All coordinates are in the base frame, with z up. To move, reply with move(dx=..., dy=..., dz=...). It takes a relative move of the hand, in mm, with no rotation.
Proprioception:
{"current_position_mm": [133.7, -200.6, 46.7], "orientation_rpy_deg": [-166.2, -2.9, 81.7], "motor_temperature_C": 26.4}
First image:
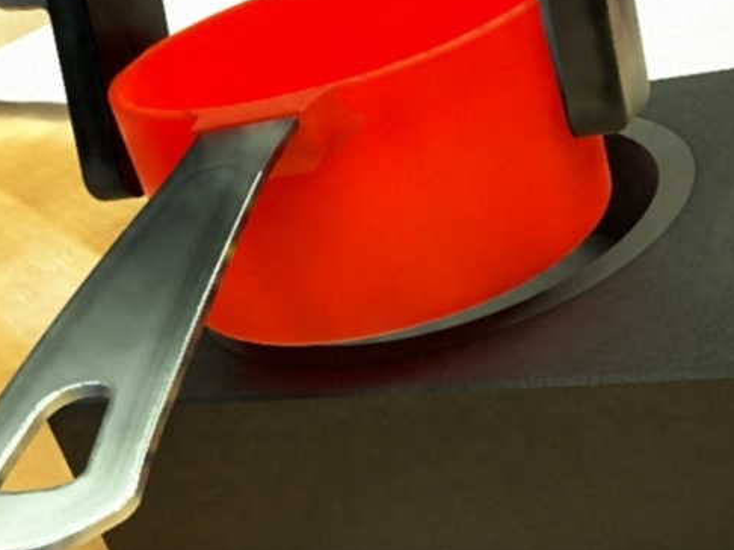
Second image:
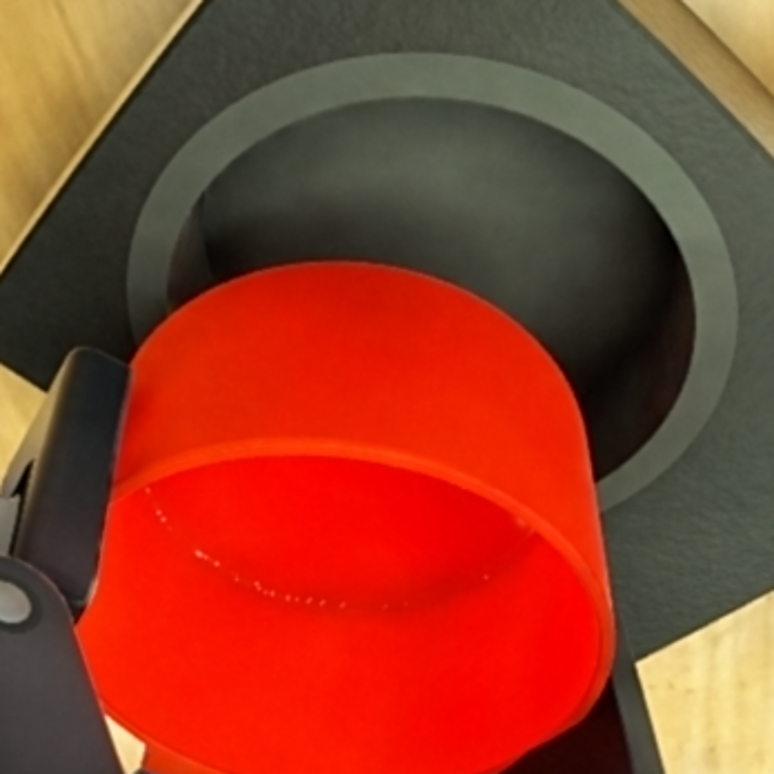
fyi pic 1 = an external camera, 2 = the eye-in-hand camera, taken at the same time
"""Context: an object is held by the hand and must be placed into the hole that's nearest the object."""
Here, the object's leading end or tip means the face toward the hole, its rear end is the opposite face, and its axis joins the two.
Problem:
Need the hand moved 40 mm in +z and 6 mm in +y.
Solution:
move(dx=0.0, dy=6.0, dz=40.0)
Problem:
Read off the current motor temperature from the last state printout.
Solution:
26.4 C
